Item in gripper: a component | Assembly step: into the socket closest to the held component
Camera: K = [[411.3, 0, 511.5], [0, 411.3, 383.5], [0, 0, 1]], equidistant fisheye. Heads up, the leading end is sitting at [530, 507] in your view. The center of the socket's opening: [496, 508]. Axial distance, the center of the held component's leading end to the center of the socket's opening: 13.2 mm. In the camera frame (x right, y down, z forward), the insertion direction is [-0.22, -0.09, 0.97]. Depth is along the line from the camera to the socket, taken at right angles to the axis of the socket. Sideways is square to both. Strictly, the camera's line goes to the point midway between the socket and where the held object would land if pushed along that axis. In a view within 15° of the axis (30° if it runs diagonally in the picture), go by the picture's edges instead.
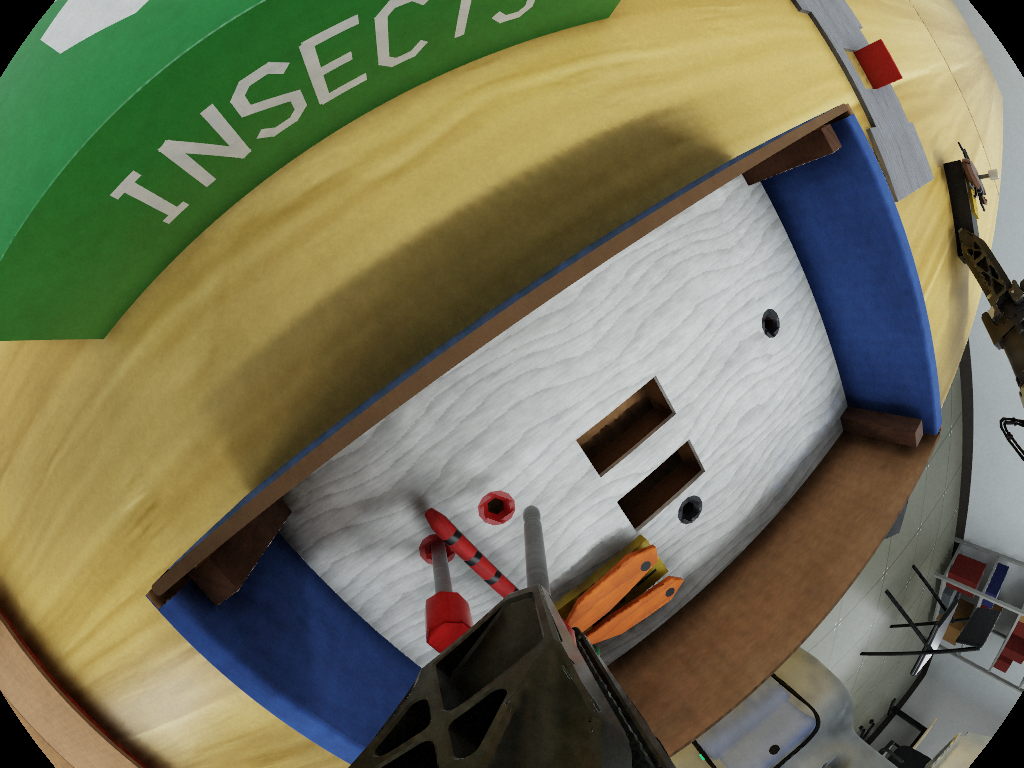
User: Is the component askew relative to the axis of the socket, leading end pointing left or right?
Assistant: right
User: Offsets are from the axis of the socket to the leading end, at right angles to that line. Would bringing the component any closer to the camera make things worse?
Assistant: Yes
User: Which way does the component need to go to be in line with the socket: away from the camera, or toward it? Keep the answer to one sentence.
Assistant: It needs to go away from the camera.
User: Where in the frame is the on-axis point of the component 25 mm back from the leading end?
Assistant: [537, 574]
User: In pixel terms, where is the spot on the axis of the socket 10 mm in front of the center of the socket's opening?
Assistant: [504, 523]
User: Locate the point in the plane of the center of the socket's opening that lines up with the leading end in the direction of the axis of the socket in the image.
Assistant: [518, 489]
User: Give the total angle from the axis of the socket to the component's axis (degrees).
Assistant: 15 degrees
